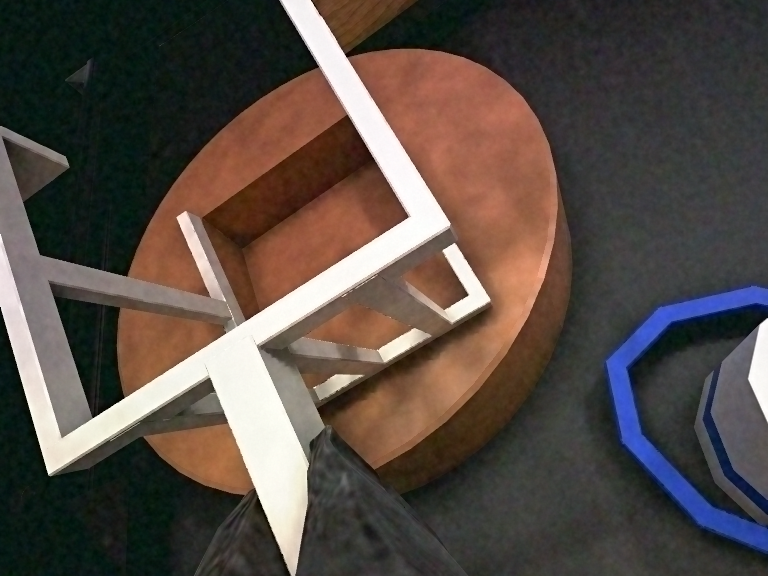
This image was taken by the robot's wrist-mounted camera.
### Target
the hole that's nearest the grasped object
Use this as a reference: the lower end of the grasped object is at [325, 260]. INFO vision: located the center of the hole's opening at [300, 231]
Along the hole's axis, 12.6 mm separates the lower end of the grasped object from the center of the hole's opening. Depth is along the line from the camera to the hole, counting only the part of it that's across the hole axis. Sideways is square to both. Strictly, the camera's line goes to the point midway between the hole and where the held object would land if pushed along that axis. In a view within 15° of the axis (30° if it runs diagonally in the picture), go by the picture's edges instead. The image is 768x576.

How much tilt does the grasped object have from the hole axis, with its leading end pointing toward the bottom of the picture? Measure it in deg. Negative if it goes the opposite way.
-6
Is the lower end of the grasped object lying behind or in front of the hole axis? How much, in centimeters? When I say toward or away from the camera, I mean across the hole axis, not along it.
in front, 2.98 cm
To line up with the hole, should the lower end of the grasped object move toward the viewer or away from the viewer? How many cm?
away, 2.98 cm
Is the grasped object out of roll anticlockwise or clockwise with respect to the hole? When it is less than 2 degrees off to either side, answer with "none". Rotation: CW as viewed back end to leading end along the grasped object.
none
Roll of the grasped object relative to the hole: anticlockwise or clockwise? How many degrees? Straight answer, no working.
clockwise, 1 degree
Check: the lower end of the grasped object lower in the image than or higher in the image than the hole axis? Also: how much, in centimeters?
lower, 0.11 cm
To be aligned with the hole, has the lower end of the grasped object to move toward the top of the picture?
yes
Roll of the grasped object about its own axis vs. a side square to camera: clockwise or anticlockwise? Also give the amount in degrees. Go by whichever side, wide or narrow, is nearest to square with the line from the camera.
clockwise, 30 degrees
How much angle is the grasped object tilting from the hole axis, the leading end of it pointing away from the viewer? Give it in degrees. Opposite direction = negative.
18
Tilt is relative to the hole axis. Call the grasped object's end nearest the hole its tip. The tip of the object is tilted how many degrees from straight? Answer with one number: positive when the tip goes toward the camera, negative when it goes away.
-18°
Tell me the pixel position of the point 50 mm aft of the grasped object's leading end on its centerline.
[225, 202]
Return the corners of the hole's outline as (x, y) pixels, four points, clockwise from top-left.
[201, 218], [351, 111], [437, 250], [238, 377]
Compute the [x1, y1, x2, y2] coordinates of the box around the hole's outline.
[201, 111, 437, 377]
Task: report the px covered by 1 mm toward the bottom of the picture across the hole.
2.9
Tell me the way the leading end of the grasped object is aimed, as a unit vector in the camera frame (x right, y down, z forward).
[0.28, 0.17, 0.94]
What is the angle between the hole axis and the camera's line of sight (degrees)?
48 degrees
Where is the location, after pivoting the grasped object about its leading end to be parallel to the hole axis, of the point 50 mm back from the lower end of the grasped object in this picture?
[203, 147]
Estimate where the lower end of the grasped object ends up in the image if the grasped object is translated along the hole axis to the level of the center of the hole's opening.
[346, 279]
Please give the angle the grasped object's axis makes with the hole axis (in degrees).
19 degrees
